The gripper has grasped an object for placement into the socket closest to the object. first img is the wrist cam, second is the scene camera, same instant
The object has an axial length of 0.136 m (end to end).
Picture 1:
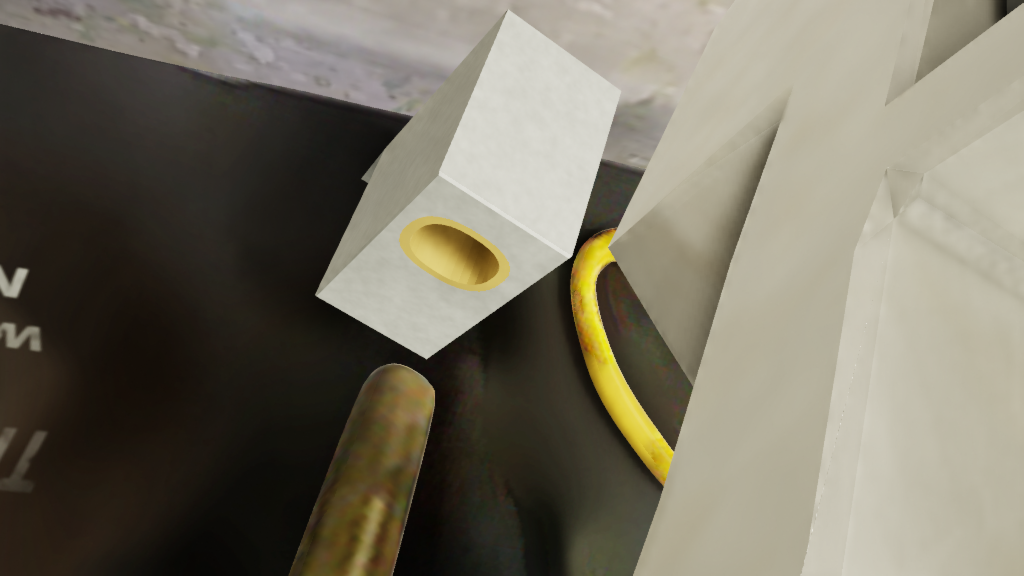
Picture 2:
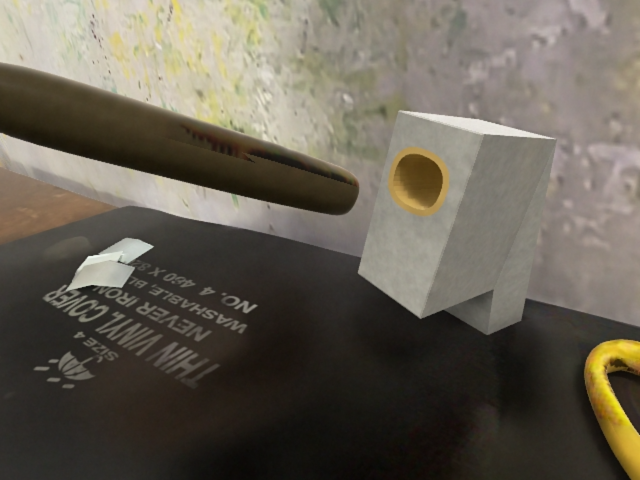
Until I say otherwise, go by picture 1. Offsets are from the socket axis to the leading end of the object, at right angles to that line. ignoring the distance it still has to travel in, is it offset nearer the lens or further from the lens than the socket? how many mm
further from the lens, 2 mm
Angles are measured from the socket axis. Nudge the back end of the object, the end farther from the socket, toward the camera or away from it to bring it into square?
Away from it
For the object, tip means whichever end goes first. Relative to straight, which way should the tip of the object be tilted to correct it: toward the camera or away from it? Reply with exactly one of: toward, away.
toward
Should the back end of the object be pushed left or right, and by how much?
Left, 3°
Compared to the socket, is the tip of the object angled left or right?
Left.
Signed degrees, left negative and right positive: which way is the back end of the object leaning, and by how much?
+3°
